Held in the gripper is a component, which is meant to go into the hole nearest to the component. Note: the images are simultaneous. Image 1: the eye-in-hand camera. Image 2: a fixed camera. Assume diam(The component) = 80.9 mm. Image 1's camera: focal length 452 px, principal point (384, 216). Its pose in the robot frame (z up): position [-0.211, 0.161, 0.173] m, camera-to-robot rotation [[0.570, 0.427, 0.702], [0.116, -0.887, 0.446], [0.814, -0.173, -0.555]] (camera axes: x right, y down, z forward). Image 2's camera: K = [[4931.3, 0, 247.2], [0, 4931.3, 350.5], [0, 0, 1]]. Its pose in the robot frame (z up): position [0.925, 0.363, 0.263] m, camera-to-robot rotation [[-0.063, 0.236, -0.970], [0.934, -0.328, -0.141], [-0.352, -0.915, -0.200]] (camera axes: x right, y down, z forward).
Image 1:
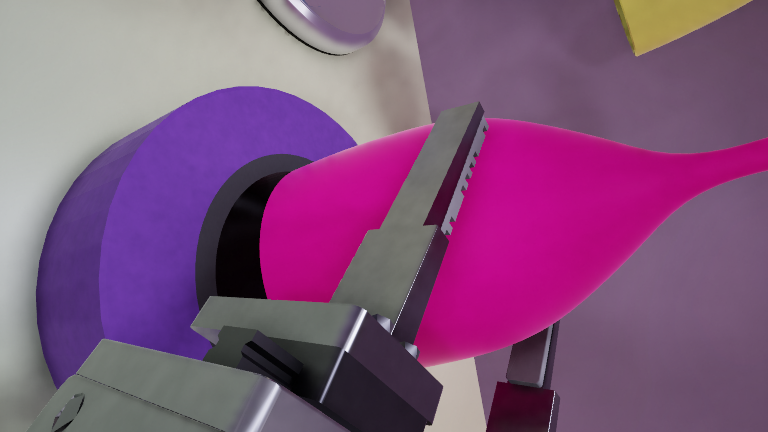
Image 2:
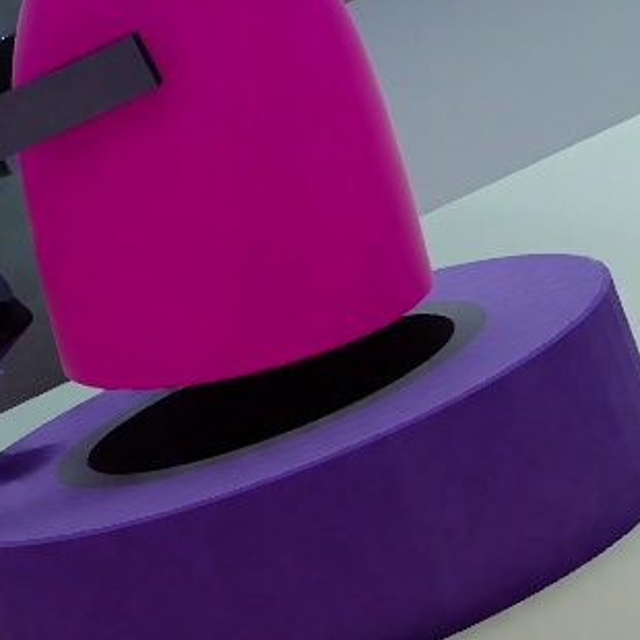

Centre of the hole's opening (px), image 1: (307, 273)
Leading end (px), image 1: (337, 267)
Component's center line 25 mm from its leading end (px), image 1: (393, 253)
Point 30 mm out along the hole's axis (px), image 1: (366, 265)
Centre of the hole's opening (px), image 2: (270, 392)
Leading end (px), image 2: (248, 325)
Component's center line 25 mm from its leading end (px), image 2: (220, 214)
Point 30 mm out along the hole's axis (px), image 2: (220, 263)
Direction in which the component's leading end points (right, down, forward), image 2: [0.24, 0.94, 0.25]
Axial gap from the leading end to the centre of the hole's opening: 15.5 mm
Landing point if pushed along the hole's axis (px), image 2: (274, 392)
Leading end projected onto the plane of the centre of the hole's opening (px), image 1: (308, 272)
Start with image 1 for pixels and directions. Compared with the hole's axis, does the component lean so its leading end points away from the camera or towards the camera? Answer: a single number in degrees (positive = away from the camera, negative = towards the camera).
-4.8
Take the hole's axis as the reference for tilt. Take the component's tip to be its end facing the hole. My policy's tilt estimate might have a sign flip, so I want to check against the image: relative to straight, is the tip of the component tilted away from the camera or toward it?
The tip is tilted toward the camera.
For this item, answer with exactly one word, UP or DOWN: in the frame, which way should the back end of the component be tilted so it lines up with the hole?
DOWN
